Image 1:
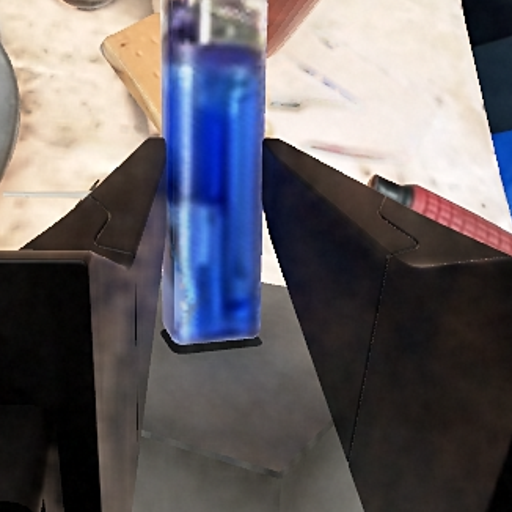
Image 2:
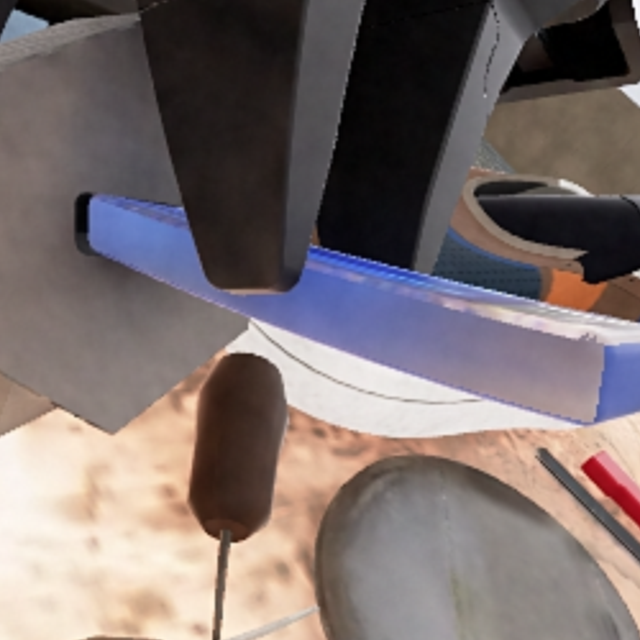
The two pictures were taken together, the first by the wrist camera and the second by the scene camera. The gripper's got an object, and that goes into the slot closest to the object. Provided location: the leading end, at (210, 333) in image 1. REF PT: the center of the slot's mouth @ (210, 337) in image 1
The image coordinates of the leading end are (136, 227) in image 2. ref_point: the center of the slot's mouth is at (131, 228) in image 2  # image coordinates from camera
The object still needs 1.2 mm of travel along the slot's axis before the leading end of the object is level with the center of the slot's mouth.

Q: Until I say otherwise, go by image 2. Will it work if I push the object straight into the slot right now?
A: No. Turn the object 2° counterclockwise, as seen from its tail end. Then guide it straight in.
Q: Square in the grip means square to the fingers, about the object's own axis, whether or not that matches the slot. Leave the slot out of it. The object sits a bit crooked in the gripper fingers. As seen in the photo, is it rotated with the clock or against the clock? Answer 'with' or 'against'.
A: against
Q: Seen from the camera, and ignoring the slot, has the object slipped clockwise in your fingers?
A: No
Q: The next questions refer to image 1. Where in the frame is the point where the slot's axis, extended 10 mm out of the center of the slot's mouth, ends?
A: (212, 295)
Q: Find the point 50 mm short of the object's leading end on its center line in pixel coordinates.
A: (212, 119)
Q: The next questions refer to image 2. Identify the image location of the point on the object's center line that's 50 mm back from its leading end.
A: (386, 309)
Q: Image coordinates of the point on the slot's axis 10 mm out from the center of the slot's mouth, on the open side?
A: (165, 240)
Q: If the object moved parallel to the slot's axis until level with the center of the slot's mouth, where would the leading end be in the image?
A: (132, 226)
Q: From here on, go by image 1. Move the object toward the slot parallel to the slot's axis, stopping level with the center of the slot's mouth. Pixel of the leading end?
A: (210, 338)
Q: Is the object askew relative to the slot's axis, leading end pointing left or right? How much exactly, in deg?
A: right, 2°
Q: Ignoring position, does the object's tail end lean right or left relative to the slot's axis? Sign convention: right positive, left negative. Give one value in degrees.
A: -2
